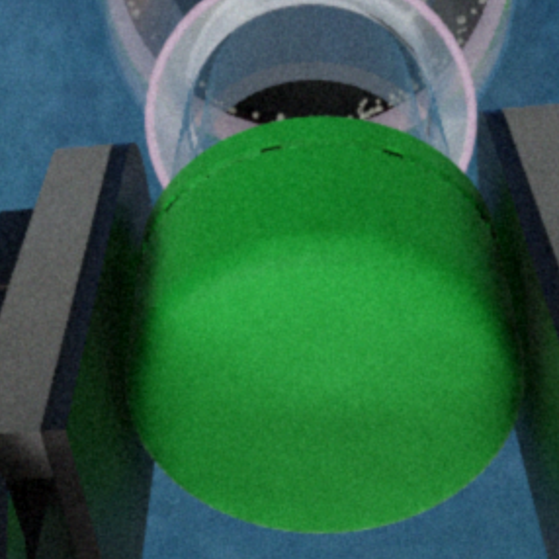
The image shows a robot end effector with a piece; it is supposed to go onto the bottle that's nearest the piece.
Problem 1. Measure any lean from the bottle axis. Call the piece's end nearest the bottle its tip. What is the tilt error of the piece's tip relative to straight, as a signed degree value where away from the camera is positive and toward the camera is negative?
-9°
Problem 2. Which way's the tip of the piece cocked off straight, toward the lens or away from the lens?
Toward
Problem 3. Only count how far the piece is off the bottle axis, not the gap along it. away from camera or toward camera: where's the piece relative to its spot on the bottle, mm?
away from camera, 4.9 mm
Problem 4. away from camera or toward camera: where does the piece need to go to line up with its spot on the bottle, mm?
toward camera, 4.9 mm
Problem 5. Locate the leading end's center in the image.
(318,269)
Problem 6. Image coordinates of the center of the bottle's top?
(312,198)
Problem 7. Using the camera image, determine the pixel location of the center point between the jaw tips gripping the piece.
(318,255)
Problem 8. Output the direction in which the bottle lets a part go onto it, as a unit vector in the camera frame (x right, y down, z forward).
[0.02, -0.42, 0.91]
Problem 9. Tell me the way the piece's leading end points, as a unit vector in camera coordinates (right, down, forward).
[0.01, -0.55, 0.83]
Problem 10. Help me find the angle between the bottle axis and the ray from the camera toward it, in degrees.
25°
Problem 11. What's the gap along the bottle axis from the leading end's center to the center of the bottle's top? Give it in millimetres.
4.1 mm
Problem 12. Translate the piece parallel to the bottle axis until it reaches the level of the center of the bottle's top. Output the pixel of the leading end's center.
(317,247)
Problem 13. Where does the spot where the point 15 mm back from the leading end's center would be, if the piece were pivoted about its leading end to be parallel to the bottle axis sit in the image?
(322,367)
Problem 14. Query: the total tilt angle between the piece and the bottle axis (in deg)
9°
